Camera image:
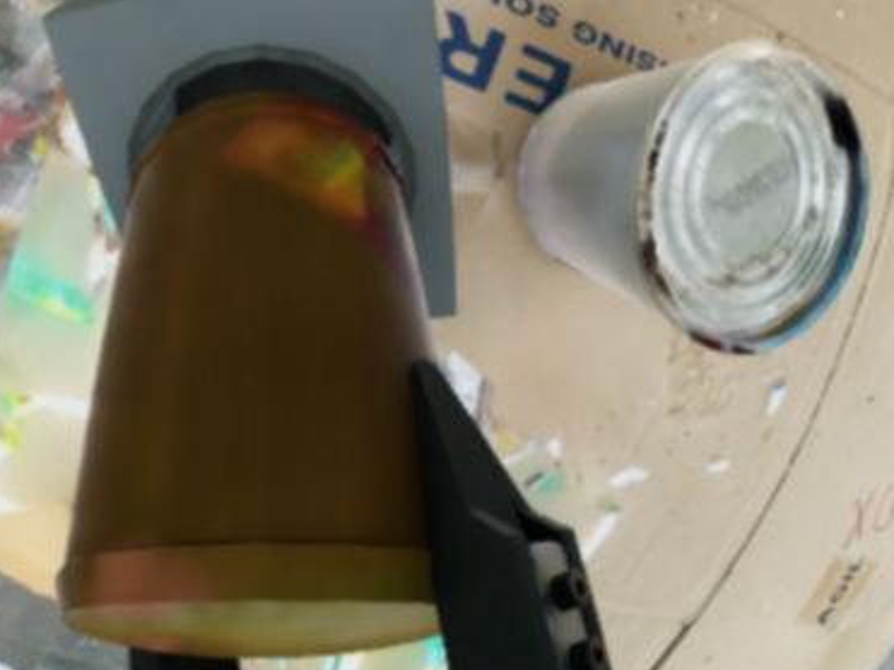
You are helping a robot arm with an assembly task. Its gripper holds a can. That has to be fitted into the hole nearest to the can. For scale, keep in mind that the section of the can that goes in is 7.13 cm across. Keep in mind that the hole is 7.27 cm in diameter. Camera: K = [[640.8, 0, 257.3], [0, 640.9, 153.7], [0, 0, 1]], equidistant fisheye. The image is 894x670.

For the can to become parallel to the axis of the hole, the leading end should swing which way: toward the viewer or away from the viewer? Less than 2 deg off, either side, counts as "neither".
Away

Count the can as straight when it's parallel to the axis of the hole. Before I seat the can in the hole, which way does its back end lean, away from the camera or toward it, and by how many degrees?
Away from the camera, by 8 degrees.

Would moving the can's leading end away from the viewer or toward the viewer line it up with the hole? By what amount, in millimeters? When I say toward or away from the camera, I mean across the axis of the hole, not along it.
Toward, 0.2 mm

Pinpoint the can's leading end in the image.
[266, 202]

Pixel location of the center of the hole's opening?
[269, 185]

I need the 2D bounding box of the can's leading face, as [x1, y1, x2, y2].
[133, 90, 398, 287]

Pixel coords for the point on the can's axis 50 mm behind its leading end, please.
[269, 366]

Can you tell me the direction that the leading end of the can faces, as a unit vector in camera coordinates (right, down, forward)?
[0.00, -0.62, 0.78]

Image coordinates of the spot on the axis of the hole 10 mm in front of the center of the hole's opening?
[265, 206]

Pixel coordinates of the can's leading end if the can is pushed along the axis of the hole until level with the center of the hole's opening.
[270, 186]

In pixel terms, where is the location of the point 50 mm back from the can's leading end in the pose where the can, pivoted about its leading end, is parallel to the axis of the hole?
[237, 341]

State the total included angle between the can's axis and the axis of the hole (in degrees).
12 deg
